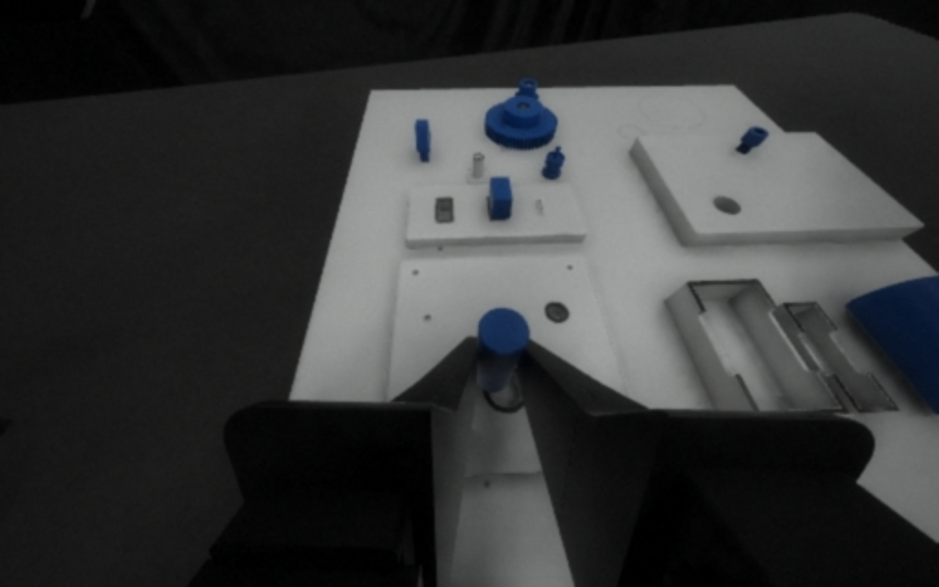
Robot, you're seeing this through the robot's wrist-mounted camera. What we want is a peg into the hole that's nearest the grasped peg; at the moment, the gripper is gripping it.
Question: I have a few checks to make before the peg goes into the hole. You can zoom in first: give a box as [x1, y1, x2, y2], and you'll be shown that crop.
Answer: [380, 310, 570, 500]
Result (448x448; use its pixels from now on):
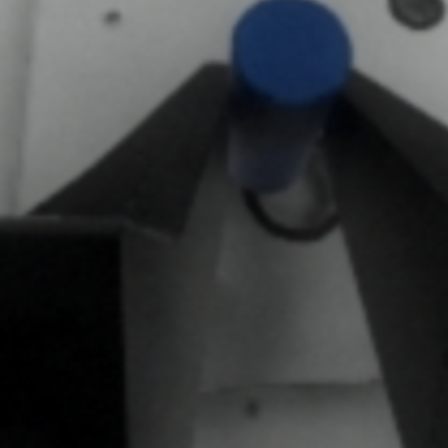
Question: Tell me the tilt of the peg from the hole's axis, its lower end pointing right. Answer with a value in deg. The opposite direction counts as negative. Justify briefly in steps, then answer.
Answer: Lower end at (264, 152)
30 mm back along its center line: (278, 97)
If it were straight, that would be at (279, 101)
The difference has a component of 0.8 px left
At about 6.33 px/mm, that's 0.8 / 6.33 = 0.1 mm
Its upper end leans asin(0.1 / 30) = 0° that way
Final answer: 0
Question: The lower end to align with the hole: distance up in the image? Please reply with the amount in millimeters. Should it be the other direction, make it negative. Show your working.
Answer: Lower end at (264, 152), hole at (297, 182)
Gap along the axis ≈ 3.4 mm
Pushed straight in, it lands at (263, 156)
Its miss has a component of 26.1 px up in the image
Scale that way ≈ 5.13 px/mm
Offset = 26.1 / 5.13 = 5.1 mm
Final answer: -5.1
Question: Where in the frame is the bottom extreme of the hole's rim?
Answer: (300, 229)
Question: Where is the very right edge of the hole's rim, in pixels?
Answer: (340, 182)
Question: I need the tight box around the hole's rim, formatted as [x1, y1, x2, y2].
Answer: [253, 139, 340, 229]
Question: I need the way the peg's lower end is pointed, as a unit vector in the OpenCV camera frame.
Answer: [0.00, 0.53, 0.85]
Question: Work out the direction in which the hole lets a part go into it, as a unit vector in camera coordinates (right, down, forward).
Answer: [-0.01, 0.51, 0.86]
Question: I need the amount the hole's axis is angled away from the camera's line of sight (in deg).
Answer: 14
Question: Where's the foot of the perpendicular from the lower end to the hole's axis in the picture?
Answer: (299, 178)
